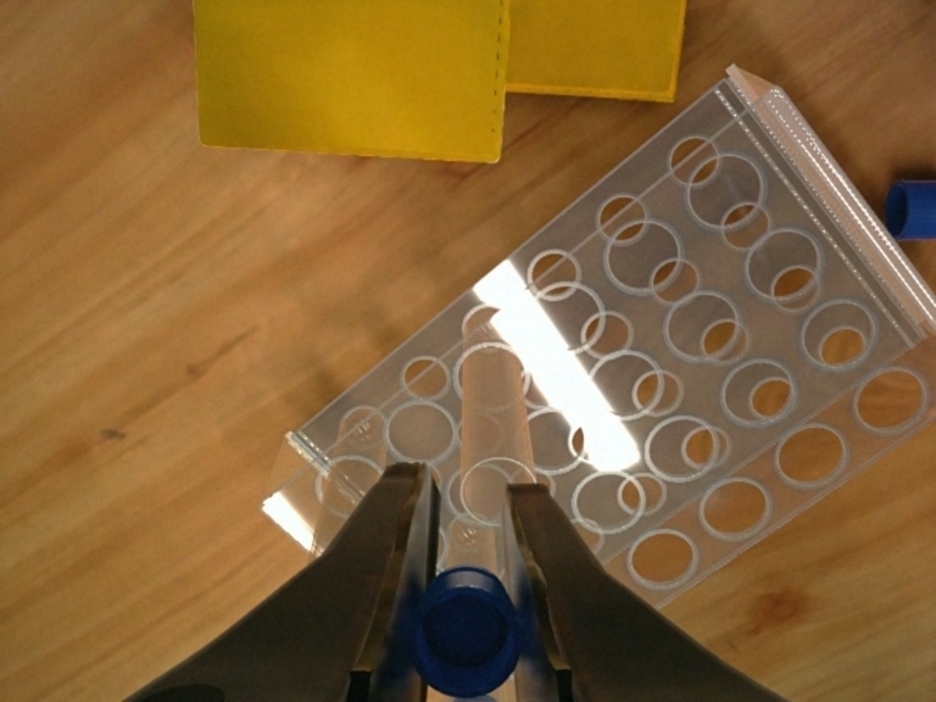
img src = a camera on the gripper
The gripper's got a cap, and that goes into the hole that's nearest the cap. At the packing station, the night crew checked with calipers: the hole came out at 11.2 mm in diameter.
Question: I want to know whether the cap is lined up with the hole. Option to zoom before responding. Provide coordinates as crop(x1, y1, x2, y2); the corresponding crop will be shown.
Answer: crop(270, 302, 670, 702)
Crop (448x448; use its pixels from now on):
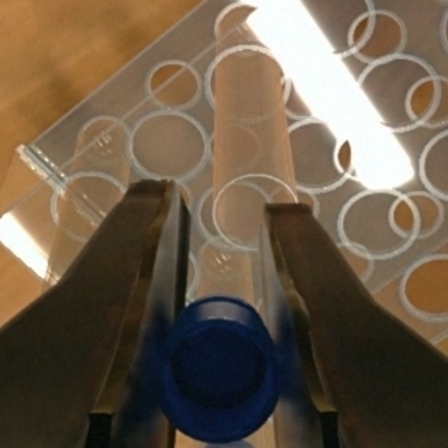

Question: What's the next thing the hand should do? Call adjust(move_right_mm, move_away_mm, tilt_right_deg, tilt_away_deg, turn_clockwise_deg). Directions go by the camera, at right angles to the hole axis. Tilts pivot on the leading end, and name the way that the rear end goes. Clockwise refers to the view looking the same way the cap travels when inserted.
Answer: adjust(4.8, -0.1, 0, 21, 0)
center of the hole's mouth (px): [255, 212]
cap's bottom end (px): [219, 337]
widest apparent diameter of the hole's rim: 82 px
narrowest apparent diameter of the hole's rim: 71 px
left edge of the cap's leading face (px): [172, 337]
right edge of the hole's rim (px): [297, 211]
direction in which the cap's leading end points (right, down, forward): [0.01, -0.03, 1.00]
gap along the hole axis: 28.3 mm
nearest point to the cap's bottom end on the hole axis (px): [261, 335]
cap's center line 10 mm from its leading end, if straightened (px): [219, 393]
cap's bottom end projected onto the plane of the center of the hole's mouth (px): [221, 213]
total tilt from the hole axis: 21°
